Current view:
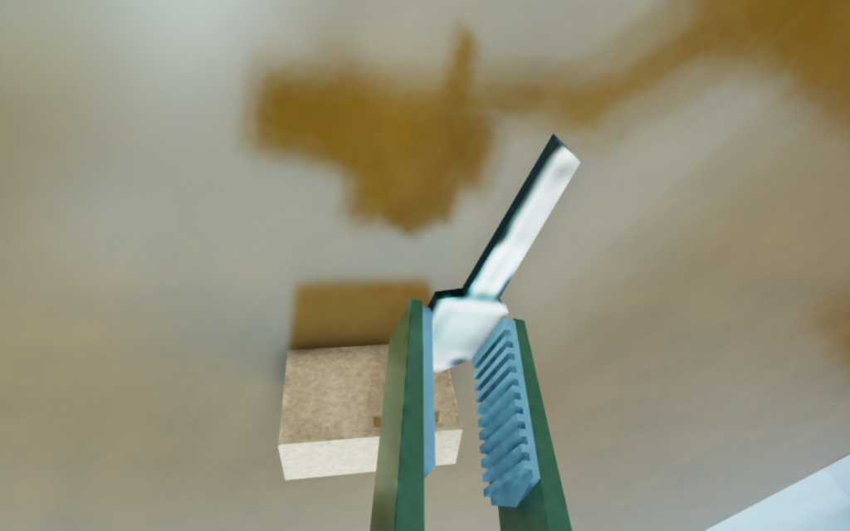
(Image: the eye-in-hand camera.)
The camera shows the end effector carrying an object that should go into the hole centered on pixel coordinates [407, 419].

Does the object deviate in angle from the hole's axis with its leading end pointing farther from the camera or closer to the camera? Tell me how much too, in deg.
4.4° farther
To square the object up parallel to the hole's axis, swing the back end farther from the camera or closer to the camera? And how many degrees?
4.4° farther
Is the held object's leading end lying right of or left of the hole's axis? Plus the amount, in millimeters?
6.8 mm right
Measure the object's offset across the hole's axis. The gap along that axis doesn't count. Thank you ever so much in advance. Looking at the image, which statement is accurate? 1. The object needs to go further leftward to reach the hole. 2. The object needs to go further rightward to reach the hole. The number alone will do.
1
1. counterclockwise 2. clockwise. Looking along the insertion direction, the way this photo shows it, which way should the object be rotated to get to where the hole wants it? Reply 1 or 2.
2
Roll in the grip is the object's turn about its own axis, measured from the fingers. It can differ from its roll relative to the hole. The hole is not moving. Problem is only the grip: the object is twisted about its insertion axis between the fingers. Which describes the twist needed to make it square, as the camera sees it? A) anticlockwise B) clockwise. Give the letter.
B
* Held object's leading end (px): (432, 369)
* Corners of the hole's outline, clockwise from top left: (373, 416), (439, 410), (441, 421), (374, 427)
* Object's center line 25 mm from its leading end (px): (457, 325)
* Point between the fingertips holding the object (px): (455, 333)
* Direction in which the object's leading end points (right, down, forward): [-0.31, 0.68, 0.66]
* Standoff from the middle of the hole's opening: 30.6 mm
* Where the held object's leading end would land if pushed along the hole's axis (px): (425, 420)
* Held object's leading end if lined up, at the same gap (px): (412, 367)
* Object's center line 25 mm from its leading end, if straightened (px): (438, 317)
